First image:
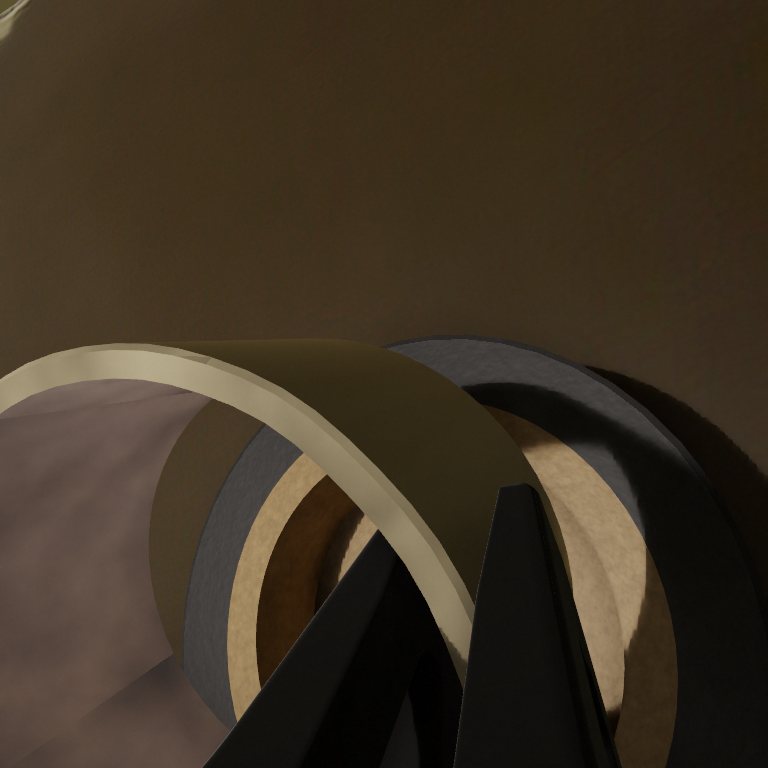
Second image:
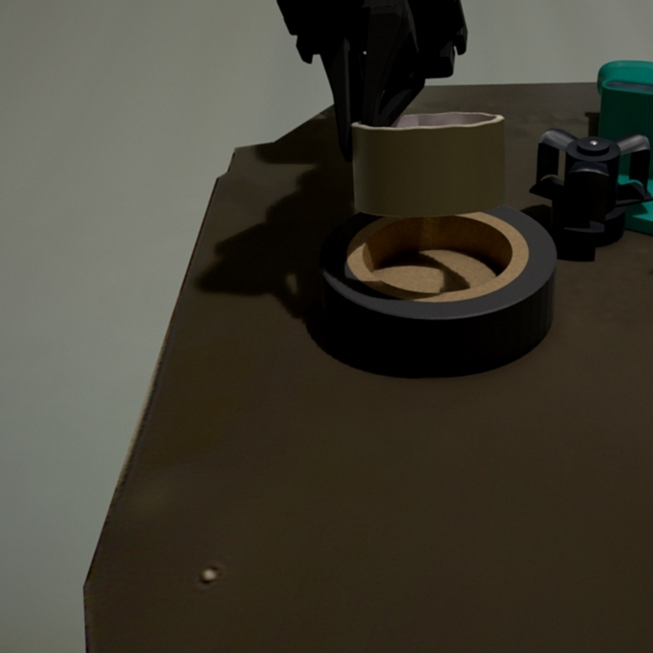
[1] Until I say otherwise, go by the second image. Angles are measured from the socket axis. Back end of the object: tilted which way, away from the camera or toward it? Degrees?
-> Away from the camera, 20.1°

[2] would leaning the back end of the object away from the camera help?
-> no

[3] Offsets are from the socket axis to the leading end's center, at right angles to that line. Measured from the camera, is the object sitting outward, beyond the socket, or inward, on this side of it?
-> Inward

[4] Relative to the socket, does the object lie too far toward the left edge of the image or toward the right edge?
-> It lies too far toward the left edge.
